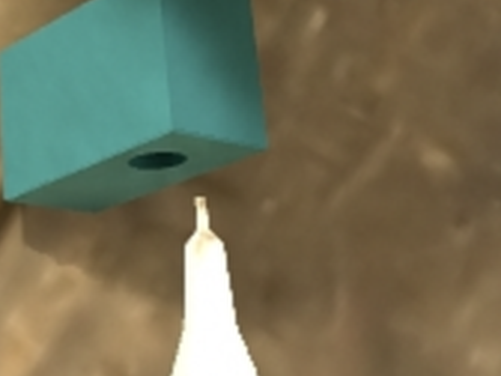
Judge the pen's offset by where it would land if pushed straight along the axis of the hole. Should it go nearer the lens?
Yes

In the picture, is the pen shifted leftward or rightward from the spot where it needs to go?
It's shifted rightward.

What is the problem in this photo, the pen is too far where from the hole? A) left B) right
B

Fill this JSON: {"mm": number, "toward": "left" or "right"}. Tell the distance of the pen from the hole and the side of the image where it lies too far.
{"mm": 6.4, "toward": "right"}
